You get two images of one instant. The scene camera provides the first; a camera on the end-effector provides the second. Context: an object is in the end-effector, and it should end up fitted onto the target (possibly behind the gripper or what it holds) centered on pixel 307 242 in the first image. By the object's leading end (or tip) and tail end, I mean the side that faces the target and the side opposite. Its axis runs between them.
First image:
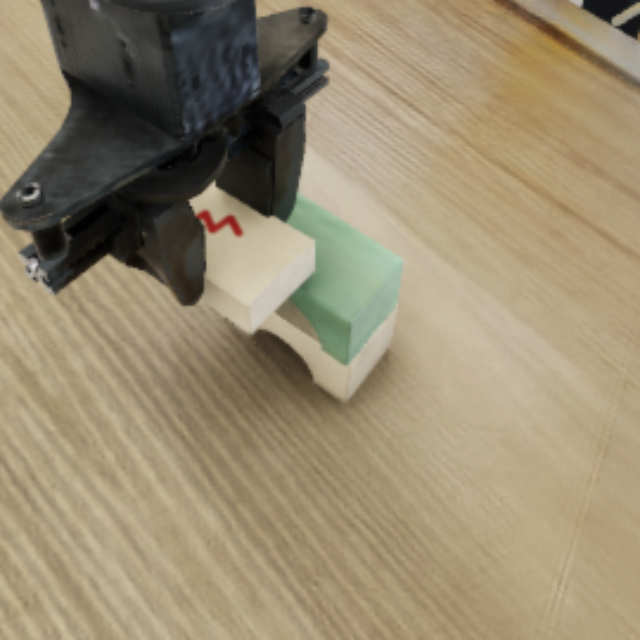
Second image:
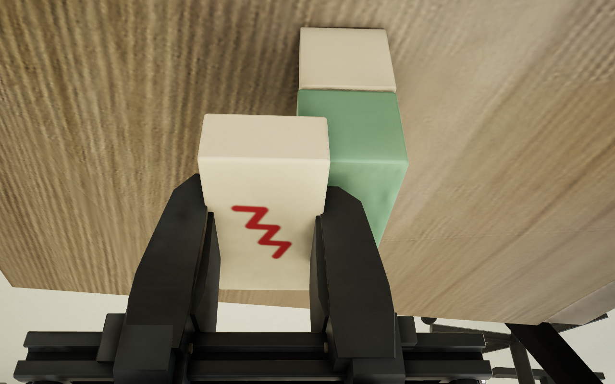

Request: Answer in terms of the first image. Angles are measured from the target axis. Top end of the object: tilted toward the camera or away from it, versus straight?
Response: Away
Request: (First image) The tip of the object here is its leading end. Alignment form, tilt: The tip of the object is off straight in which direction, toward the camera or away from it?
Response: The tip is off straight by 3° toward the camera.
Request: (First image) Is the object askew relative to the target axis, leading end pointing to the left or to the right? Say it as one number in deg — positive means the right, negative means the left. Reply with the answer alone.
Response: 3
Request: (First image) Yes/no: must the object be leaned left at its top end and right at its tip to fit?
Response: no
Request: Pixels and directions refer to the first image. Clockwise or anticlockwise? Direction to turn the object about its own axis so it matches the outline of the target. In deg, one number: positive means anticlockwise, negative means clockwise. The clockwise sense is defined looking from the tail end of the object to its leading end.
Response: 0
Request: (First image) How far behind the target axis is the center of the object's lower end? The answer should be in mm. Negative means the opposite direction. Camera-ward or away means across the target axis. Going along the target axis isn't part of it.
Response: -4
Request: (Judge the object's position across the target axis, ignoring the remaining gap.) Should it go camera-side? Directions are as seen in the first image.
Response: No.
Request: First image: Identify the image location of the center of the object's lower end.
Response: (214, 254)
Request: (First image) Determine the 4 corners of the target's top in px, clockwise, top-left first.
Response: (206, 225), (269, 172), (406, 258), (350, 323)
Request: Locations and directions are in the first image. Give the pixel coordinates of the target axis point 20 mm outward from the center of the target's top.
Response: (308, 205)
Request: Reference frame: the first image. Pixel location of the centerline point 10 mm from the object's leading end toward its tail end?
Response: (211, 234)
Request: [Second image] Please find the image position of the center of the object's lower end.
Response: (267, 193)
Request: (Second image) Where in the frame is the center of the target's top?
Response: (341, 222)
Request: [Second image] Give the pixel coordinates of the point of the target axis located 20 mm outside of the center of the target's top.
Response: (345, 279)
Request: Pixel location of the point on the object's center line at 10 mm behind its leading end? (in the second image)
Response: (266, 222)
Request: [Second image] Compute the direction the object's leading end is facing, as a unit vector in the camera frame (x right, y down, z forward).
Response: [-0.03, -0.78, 0.63]
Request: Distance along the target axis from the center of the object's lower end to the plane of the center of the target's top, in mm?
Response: 2 mm
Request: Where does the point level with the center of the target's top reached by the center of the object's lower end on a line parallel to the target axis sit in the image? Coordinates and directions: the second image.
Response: (267, 186)
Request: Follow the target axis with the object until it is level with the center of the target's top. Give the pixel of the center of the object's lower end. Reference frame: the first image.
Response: (214, 259)
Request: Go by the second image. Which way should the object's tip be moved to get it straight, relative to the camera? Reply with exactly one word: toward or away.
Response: toward
